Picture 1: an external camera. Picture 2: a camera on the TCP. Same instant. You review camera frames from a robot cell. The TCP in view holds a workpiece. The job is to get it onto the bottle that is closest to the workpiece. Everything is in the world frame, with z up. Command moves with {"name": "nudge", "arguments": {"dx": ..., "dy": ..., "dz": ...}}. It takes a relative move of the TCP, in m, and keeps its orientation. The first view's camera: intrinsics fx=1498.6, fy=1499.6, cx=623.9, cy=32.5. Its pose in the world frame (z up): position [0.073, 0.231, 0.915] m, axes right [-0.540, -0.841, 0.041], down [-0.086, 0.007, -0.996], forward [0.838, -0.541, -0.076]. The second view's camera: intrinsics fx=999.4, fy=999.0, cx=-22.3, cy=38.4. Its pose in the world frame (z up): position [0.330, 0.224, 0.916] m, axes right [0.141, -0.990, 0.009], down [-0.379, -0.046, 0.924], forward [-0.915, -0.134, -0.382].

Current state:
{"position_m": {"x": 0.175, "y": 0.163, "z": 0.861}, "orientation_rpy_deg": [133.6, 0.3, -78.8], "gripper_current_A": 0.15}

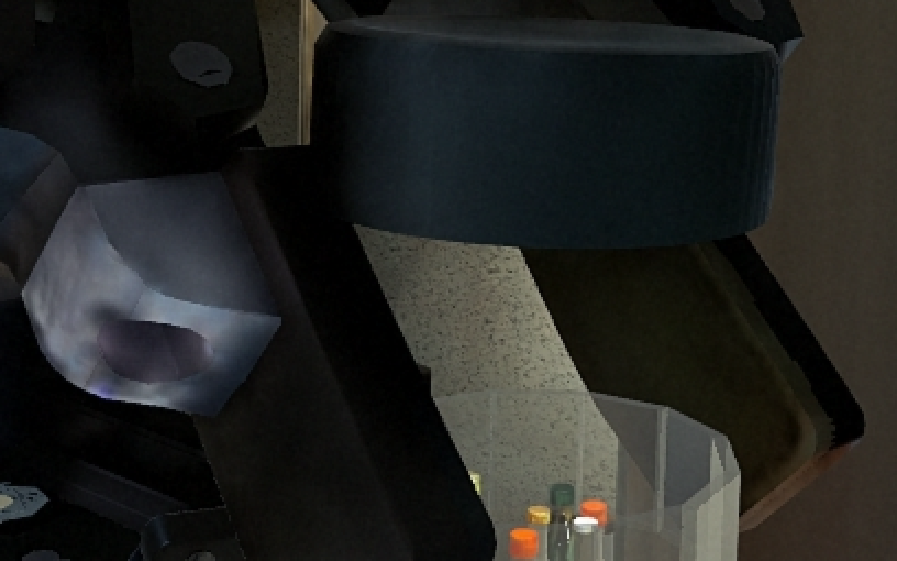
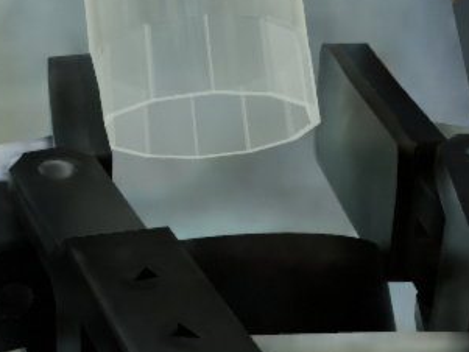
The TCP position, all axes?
{"x": 0.175, "y": 0.163, "z": 0.861}
